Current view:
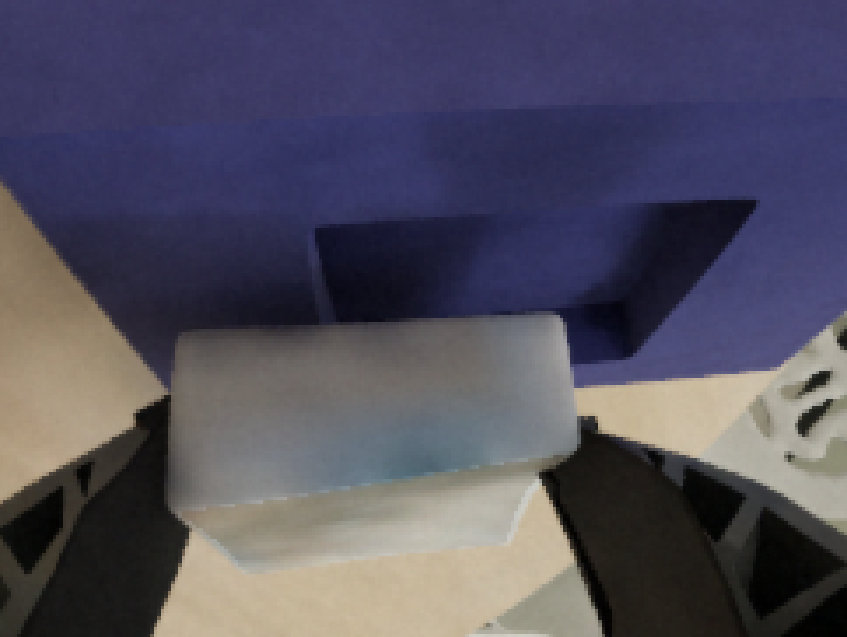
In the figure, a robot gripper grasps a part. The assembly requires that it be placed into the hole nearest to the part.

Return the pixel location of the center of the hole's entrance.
x=508, y=309
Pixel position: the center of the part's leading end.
x=373, y=399
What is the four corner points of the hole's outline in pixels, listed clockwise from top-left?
x=296, y=220, x=763, y=196, x=639, y=361, x=333, y=381
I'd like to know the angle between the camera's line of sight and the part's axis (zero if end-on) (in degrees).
70
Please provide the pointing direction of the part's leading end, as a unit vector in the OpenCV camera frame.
[-0.05, -0.85, 0.52]
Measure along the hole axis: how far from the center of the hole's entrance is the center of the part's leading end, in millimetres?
7 mm
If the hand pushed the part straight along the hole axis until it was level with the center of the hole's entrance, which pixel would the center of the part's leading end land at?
x=370, y=354
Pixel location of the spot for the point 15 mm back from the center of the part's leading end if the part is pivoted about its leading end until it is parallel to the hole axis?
x=378, y=493
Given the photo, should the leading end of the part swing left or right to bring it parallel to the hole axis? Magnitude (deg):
0 degrees
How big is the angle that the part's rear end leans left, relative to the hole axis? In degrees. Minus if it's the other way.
0
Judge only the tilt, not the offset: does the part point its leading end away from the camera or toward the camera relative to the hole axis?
Away
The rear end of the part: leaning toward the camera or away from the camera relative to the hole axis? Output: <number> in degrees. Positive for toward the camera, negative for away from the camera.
6
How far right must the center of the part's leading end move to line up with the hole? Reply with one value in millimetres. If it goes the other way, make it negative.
21
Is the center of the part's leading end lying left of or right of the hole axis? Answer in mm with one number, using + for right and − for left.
-21
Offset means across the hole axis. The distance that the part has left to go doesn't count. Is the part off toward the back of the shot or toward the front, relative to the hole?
Toward the back
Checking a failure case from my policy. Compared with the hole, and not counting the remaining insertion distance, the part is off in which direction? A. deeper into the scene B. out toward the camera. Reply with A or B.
A
